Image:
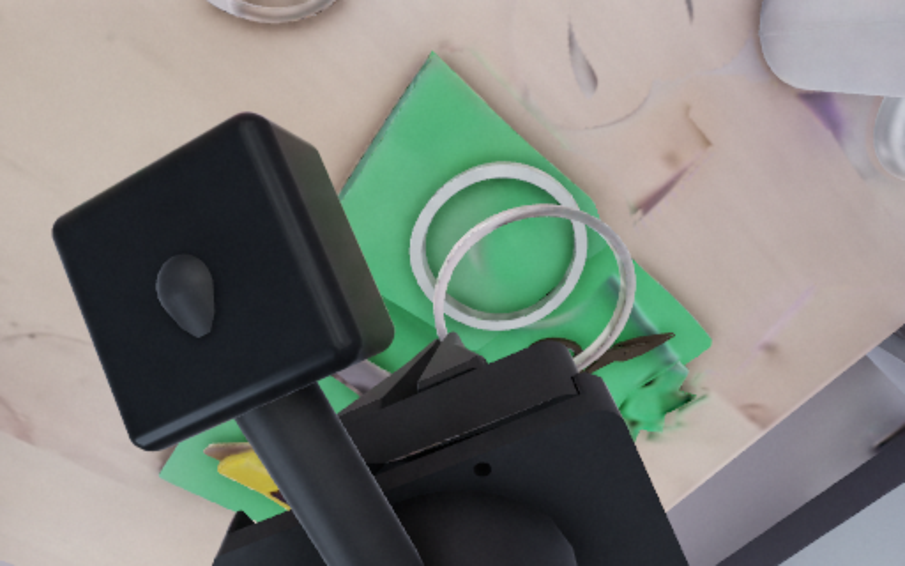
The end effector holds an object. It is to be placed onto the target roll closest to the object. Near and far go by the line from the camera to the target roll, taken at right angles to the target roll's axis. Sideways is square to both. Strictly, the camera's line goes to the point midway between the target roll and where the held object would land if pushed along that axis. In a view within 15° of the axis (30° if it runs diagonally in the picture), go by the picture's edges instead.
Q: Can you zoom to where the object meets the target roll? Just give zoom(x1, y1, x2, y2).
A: zoom(290, 100, 690, 500)
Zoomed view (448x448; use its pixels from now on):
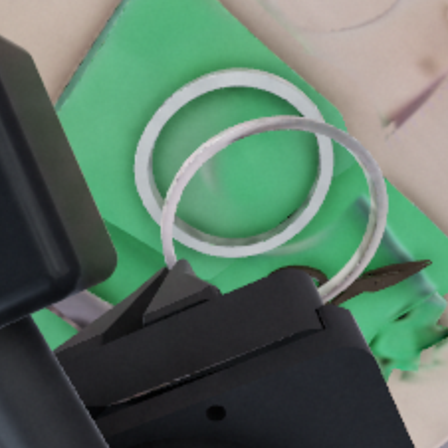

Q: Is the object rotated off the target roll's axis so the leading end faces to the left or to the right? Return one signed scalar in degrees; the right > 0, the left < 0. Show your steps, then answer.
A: Leading end at [270, 225]
10 mm back along its center line: [276, 238]
If it were straight, that would be at [276, 237]
The difference has a component of 0.3 px to the left
At about 2.8 px/mm, that's 0.3 / 2.8 = 0.1 mm
Its rear end leans asin(0.1 / 10) = 1° that way, so its leading end points to the right
Final answer: 1

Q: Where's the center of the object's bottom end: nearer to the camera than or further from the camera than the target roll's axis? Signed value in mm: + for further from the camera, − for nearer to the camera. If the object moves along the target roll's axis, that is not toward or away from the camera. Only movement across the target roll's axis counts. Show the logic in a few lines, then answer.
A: Leading end at [270, 225], target roll at [234, 172]
Gap along the axis ≈ 39.0 mm
Pushed straight on, it lands at [252, 186]
Its miss has a component of 20.0 px further from the camera
Scale that way ≈ 2.08 px/mm
Offset = 20.0 / 2.08 = 9.6 mm
Final answer: 9.6
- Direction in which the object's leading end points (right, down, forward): [-0.05, -0.42, 0.90]
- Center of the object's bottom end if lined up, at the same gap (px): [250, 209]
